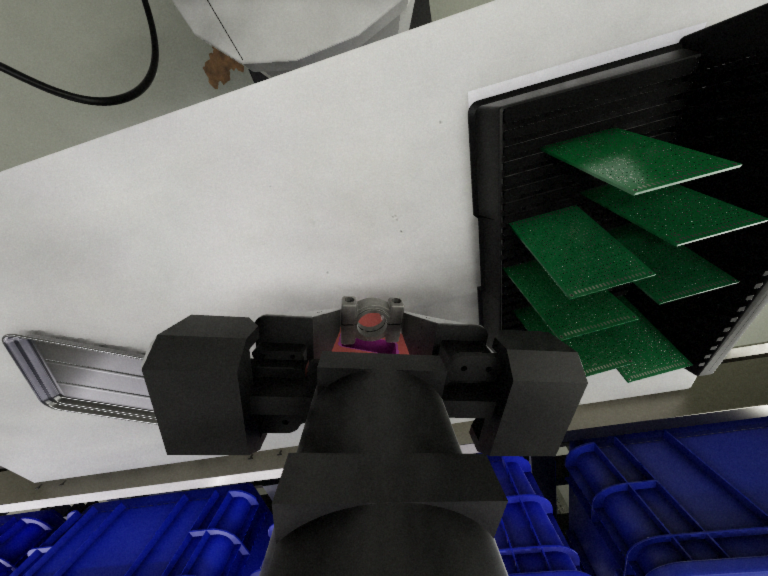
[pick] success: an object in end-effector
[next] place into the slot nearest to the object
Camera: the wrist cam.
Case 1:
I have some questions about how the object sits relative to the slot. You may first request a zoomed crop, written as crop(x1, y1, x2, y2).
crop(290, 280, 420, 410)
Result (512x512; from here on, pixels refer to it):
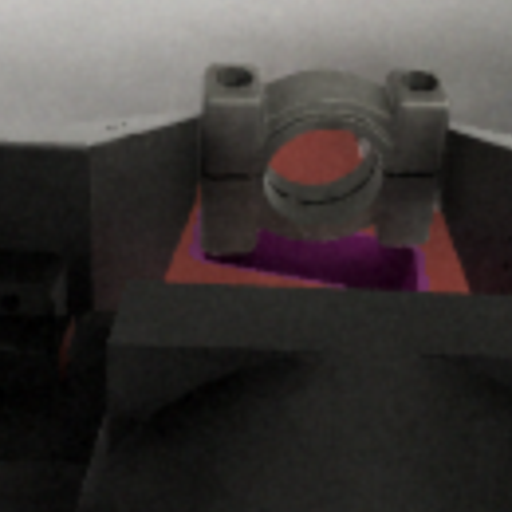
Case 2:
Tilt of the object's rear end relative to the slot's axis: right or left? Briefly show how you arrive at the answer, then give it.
Leading end at (312, 234)
30 mm back along its center line: (324, 117)
If it were straight, that would be at (347, 122)
The difference has a component of 23.6 px left
At about 4.99 px/mm, that's 23.6 / 4.99 = 4.7 mm
Its rear end leans asin(4.7 / 30) = 9° that way, so its leading end points right
Answer: Left
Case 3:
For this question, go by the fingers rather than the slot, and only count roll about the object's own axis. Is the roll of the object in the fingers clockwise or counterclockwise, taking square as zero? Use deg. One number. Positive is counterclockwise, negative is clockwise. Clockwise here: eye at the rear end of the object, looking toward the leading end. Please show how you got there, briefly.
Across its leading end, its midline runs from (200, 236) to (420, 231)
Square in the fingers, that would run from (201, 228) to (422, 239)
So it's rolled about 7° counterclockwise
Answer: 7
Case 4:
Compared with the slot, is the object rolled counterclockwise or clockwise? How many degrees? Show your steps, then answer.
Across its leading end, its midline runs from (200, 236) to (420, 231)
Matched to the slot, that would run from (201, 226) to (422, 241)
So it's rolled about 8° counterclockwise
Answer: 8° counterclockwise
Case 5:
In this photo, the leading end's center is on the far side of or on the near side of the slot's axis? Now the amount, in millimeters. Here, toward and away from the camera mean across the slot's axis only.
17.0 mm to the near side
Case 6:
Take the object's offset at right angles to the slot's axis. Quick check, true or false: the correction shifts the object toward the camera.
False
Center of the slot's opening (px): (312, 252)
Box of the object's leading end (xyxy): [200, 211, 426, 258]
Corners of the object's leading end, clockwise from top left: (200, 216), (414, 211), (426, 252), (200, 258)
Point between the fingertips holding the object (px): (331, 134)
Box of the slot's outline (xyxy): [199, 206, 419, 299]
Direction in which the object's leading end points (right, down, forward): [-0.10, 0.88, 0.46]
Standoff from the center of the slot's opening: 19.9 mm
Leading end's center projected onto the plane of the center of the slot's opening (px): (292, 299)
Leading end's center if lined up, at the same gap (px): (332, 188)
